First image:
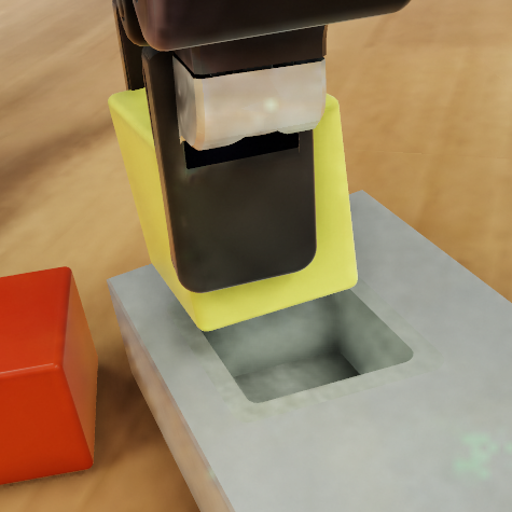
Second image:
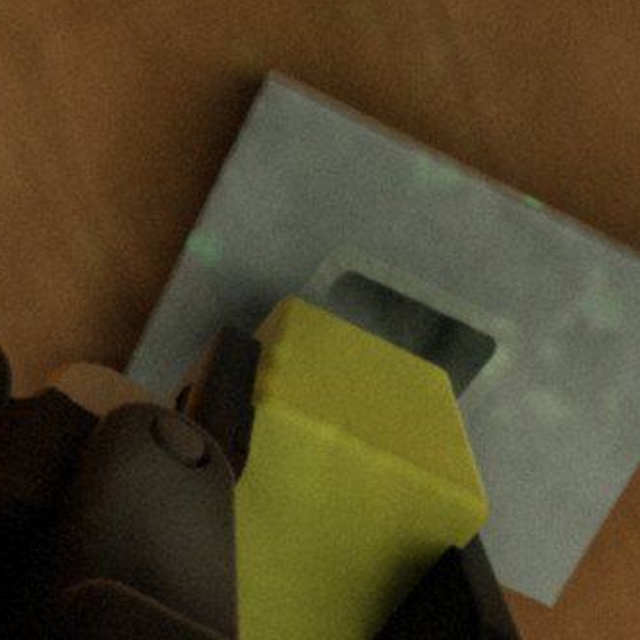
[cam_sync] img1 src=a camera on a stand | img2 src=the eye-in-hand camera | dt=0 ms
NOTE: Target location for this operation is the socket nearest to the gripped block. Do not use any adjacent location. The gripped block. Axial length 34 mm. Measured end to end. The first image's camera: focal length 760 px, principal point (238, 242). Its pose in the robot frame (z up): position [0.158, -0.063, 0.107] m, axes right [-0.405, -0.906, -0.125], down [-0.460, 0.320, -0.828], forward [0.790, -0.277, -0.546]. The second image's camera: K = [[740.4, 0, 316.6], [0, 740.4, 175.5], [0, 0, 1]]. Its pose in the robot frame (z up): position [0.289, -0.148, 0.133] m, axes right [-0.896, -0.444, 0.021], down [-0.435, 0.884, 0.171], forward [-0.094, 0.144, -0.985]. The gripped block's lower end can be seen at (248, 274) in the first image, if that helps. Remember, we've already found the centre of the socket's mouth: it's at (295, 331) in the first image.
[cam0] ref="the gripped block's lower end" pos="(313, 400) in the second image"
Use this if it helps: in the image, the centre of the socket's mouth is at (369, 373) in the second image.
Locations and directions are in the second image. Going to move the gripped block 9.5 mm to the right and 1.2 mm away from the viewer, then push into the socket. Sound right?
Not yet. Tilt the gripped block's back end 3 degrees to the right, pivoting on its leading end. Then make that move, and guide it straight in.
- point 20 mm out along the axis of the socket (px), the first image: (284, 239)
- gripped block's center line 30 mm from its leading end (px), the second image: (303, 522)
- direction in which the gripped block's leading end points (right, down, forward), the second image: [0.04, -0.17, 0.99]
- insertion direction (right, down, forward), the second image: [-0.02, -0.17, 0.99]
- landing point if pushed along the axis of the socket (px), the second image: (312, 373)
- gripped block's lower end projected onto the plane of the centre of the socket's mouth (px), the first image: (254, 314)
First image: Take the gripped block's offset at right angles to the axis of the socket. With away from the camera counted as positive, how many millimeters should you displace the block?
-6.4 mm
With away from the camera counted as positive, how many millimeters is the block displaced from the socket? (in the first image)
6.4 mm
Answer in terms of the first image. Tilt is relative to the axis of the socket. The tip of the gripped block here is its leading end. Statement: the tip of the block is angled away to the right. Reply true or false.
true
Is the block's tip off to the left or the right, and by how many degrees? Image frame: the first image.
The right, 2°
